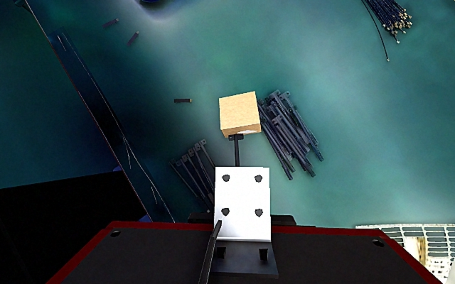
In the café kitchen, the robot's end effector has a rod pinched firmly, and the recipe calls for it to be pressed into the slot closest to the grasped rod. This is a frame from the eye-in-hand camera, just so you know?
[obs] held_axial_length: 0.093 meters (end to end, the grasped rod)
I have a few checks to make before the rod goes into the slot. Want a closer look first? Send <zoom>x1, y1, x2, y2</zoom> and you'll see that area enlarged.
<zoom>190, 90, 290, 190</zoom>
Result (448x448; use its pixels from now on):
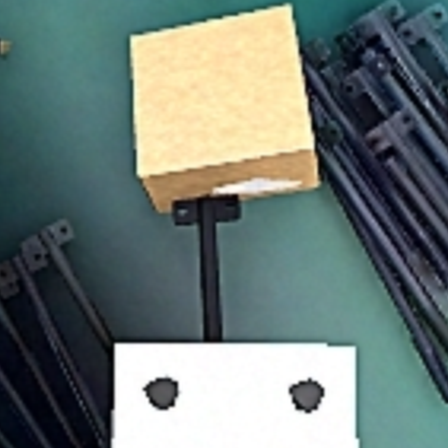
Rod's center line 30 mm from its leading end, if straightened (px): [215, 300]
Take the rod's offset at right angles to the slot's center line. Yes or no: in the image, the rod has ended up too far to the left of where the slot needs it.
Yes
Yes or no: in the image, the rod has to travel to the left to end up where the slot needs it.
No
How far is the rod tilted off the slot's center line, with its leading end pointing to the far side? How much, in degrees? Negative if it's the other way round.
1
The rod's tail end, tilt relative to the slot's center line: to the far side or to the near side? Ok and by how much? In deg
Near side, 1 degree
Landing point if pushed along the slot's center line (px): [205, 193]
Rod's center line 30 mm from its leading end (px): [211, 299]
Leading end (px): [205, 197]
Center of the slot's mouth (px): [256, 185]
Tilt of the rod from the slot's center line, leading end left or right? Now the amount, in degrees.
Right, 2 degrees
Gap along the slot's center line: 1 mm
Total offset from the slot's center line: 14 mm
